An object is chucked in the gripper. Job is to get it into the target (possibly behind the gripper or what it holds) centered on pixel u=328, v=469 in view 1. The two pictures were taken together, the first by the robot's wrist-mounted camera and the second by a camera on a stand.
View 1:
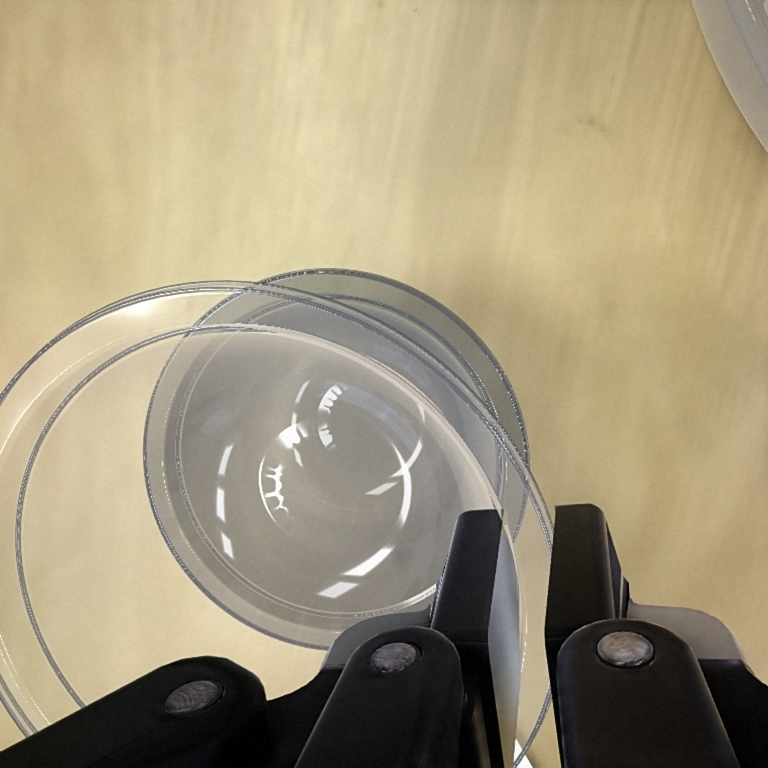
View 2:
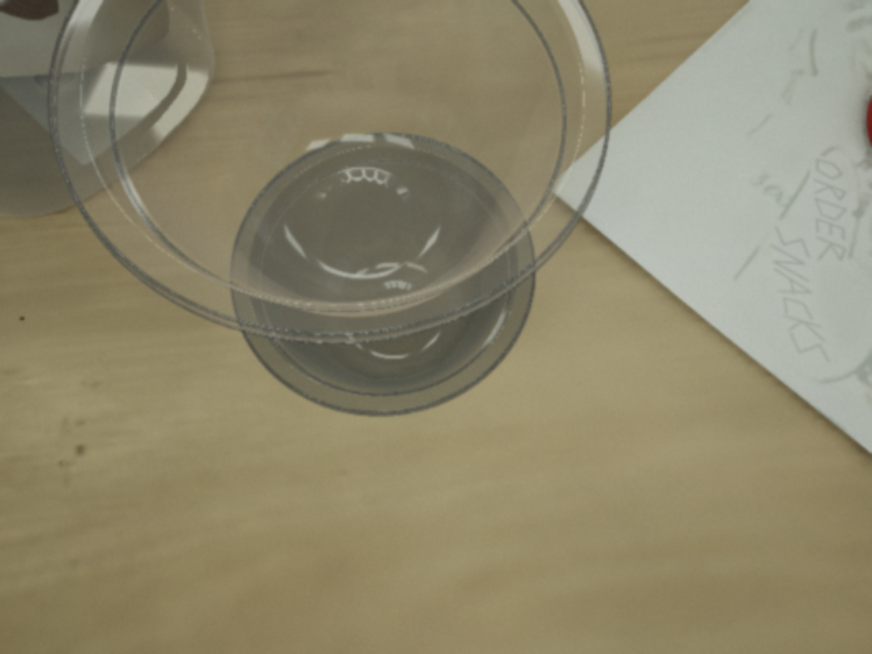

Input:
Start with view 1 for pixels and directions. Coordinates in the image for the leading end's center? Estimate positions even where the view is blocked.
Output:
(327, 485)
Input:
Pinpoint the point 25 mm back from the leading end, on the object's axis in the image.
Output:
(293, 530)
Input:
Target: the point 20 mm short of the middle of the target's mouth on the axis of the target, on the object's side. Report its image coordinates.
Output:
(309, 493)
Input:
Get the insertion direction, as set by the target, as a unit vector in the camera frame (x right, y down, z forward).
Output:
[0.14, -0.16, 0.98]
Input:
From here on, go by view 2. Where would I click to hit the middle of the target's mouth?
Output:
(383, 260)
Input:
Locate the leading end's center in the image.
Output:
(363, 216)
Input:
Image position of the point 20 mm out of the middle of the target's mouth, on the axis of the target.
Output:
(376, 229)
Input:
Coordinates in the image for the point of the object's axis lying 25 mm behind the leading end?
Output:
(356, 164)
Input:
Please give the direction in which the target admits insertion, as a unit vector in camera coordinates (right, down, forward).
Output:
[-0.01, 0.29, 0.96]
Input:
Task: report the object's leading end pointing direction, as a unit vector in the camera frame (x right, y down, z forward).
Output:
[-0.07, 0.26, 0.96]
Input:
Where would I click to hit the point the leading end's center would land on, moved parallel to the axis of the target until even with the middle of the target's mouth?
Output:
(372, 250)
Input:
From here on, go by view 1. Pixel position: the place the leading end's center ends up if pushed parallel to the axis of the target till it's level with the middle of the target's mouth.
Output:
(346, 459)
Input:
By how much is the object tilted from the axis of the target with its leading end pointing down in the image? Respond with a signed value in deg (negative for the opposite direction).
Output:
-3
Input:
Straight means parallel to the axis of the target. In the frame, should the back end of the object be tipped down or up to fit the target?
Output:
up
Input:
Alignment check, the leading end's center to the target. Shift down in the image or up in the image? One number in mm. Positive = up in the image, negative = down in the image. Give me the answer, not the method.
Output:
-2.5
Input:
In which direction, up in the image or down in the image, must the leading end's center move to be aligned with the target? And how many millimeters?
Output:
Down, 2.5 mm
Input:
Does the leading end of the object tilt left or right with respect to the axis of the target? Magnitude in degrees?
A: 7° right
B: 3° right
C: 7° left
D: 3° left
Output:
B
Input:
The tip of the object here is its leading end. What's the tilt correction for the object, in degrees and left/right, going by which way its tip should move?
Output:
3° left
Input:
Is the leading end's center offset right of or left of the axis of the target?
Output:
Right
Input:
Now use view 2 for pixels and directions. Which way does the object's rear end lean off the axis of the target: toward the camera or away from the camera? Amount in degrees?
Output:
Toward, 3°
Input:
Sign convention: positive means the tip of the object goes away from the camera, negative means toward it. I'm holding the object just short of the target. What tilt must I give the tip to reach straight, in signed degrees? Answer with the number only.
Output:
-3
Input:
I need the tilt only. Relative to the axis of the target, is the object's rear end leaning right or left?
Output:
Right
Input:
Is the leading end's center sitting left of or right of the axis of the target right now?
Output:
Left
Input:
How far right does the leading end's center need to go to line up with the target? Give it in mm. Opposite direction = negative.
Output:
2.7
